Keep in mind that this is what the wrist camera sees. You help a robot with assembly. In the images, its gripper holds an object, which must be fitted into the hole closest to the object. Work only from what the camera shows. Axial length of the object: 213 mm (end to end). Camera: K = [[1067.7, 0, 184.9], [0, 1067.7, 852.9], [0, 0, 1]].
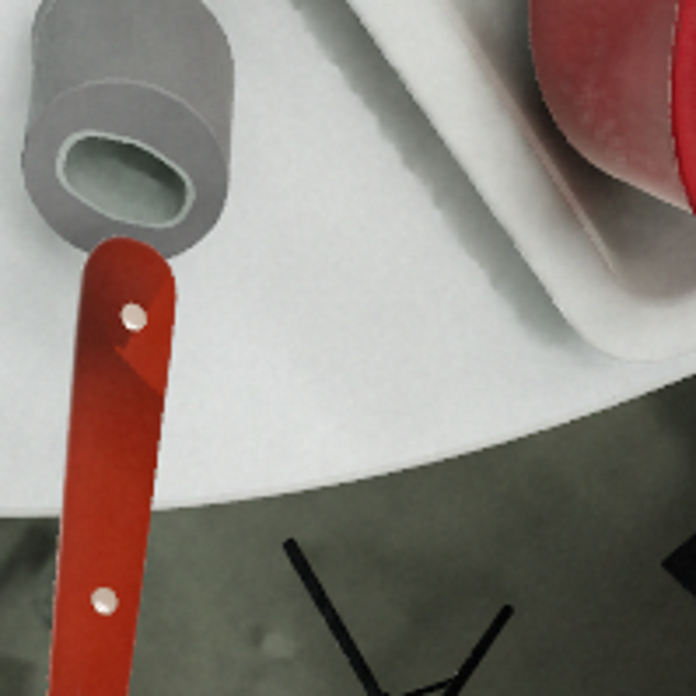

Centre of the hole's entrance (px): (125, 181)
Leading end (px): (133, 242)
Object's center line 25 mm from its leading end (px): (119, 378)
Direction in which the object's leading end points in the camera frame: [0.10, -0.99, 0.04]
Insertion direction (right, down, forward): [0.06, -0.96, 0.28]
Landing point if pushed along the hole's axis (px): (138, 181)
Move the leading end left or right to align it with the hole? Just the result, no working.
Left
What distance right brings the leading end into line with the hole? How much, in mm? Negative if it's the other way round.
-2
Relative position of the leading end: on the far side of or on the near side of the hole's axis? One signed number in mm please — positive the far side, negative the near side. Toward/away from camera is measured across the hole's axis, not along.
0
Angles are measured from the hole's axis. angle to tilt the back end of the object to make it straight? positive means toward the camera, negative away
+14°
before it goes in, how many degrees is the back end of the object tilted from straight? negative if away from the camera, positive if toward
-14°
